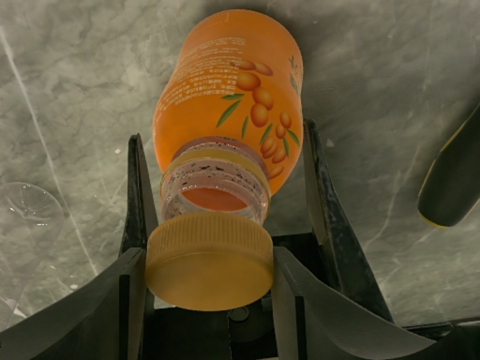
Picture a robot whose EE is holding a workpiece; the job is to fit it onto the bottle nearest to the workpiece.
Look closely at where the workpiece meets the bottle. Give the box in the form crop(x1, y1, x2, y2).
crop(120, 100, 340, 320)
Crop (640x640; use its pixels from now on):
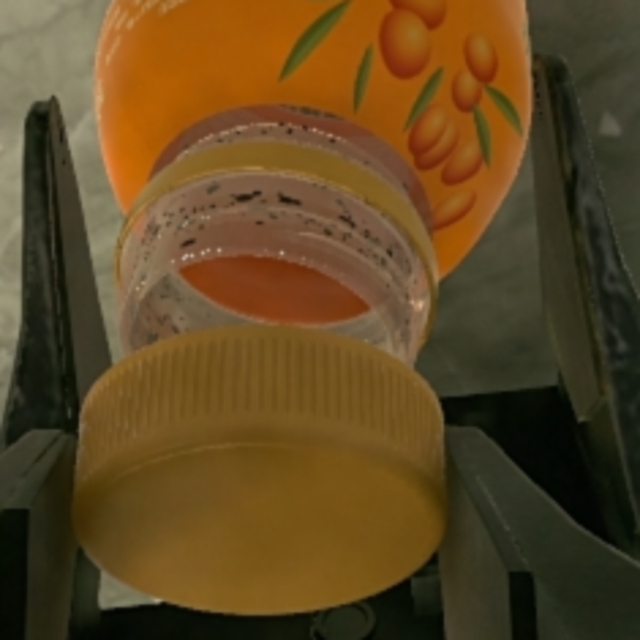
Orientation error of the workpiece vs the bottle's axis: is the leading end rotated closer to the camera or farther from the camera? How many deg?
Closer, 6°
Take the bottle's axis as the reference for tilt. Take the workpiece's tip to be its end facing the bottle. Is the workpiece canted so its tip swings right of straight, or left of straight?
Left
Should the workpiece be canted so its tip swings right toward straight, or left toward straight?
Right
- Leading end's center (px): [262, 432]
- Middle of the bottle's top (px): [261, 354]
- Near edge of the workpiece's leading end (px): [288, 324]
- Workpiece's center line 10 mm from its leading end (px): [261, 512]
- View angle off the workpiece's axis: 58°
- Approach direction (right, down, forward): [0.10, -0.66, 0.75]
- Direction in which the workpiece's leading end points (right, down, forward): [-0.03, -0.75, 0.66]
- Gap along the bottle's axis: 11.2 mm
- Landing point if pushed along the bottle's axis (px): [276, 359]
